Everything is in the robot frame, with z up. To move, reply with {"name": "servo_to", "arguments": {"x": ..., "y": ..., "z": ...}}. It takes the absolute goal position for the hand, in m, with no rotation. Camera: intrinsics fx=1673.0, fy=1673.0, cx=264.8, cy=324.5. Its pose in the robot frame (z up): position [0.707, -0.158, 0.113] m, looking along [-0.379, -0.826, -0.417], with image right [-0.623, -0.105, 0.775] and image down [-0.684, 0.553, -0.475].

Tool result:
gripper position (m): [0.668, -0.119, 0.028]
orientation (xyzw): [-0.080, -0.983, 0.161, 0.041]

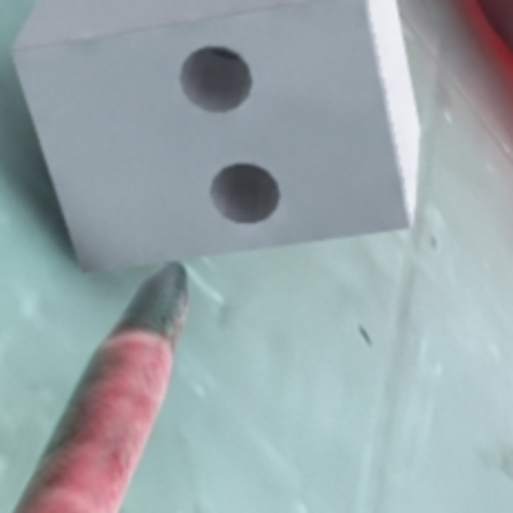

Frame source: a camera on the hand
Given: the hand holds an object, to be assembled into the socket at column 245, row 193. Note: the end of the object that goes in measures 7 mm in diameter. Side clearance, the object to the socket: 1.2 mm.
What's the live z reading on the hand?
0.028 m
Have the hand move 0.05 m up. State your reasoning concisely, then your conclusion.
Now at [0.668, -0.119, 0.028]
Move by [0.000, 0.000, 0.050]
x: 0.668 + 0.000 = 0.668
y: -0.119 + 0.000 = -0.119
z: 0.028 + 0.050 = 0.078
=> {"name": "servo_to", "arguments": {"x": 0.668, "y": -0.119, "z": 0.078}}
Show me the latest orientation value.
[-0.080, -0.983, 0.161, 0.041]
